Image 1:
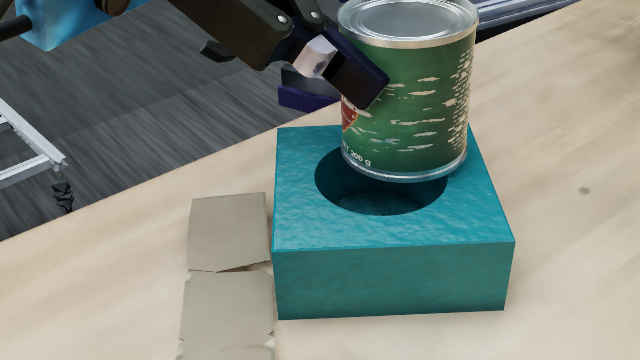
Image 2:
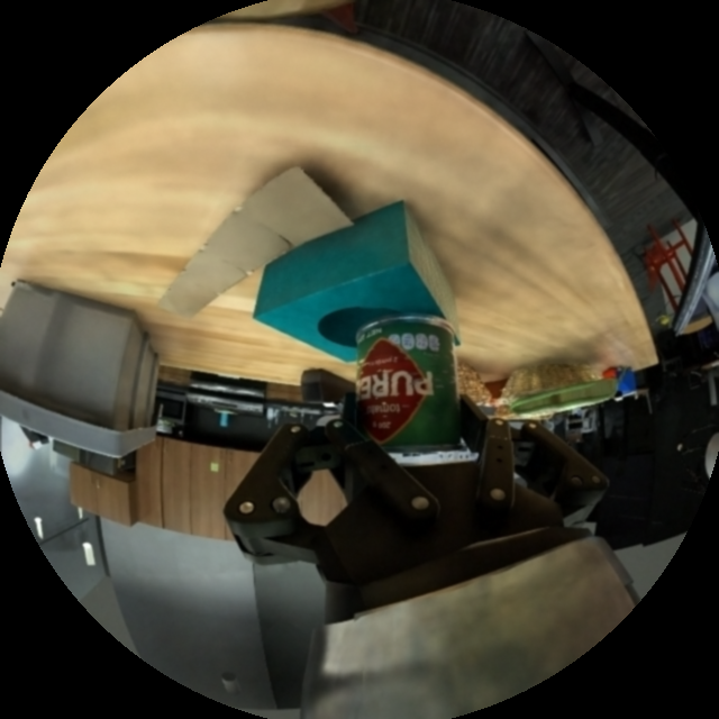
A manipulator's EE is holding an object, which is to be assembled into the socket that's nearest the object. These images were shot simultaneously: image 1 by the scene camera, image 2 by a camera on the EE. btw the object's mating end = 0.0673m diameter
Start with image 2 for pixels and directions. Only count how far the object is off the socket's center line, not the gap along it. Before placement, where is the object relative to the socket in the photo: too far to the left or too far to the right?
It's too far to the right.
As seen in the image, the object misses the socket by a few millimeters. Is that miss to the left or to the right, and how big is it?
To the right, 25.1 mm
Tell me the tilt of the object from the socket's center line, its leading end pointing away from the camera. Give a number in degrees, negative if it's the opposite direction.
1
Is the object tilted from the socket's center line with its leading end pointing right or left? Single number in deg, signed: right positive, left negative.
-1
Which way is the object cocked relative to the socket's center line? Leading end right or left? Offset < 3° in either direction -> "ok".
ok
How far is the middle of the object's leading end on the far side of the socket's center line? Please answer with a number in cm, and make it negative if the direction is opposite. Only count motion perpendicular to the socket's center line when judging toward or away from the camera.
0.36
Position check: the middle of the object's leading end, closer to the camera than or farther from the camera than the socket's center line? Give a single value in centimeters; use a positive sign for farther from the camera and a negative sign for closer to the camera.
0.36
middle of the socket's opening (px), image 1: [380, 174]
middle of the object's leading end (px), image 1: [403, 147]
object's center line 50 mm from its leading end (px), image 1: [405, 62]
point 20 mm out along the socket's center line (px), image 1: [381, 141]
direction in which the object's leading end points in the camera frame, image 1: [0.05, 0.82, 0.57]
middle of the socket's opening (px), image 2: [368, 331]
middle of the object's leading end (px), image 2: [405, 336]
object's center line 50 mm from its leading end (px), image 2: [407, 410]
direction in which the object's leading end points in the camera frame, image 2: [0.03, -0.95, 0.32]
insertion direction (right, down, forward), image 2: [0.03, -0.95, 0.30]
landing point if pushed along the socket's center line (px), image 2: [405, 333]
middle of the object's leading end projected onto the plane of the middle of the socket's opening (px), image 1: [403, 150]
